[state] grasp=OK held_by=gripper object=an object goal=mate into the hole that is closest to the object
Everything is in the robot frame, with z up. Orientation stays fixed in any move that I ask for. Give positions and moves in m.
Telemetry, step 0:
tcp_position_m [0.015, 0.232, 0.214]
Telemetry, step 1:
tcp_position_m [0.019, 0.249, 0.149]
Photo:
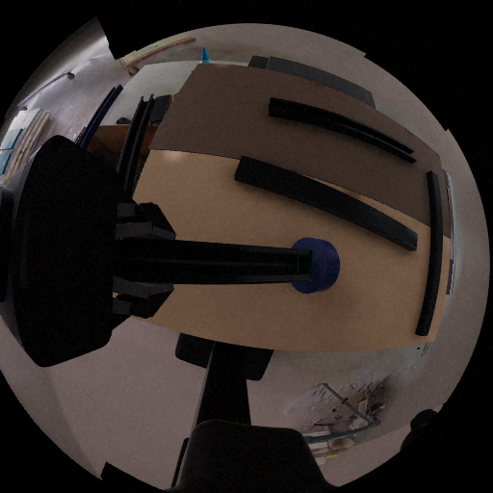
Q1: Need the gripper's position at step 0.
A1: [0.015, 0.232, 0.214]
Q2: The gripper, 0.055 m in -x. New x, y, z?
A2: [-0.036, 0.249, 0.149]
